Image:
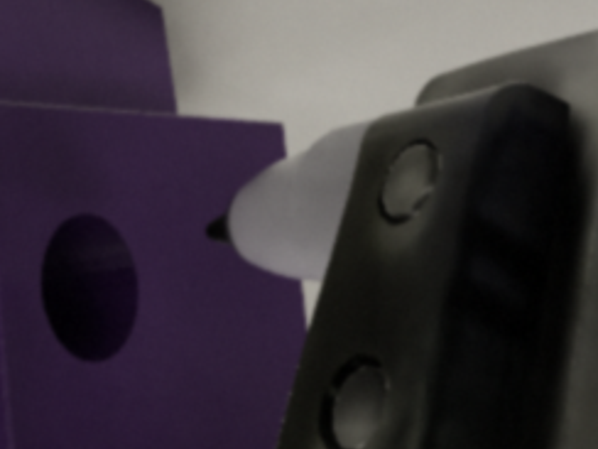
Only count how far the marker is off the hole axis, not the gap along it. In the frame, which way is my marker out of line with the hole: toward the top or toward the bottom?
top
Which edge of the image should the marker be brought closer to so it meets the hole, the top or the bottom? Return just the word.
bottom
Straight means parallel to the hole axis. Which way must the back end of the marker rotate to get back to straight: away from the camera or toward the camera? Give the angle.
Away from the camera, 25.0°
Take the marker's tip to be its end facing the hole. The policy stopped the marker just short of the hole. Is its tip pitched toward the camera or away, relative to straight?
Its tip is pitched away from the camera.
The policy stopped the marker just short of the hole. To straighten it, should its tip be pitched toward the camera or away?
Its tip should be pitched toward the camera.
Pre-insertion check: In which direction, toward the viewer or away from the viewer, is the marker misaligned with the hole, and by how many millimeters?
Away from the viewer, 6.7 mm
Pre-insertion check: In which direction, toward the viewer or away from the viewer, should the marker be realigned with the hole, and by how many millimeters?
Toward the viewer, 6.7 mm
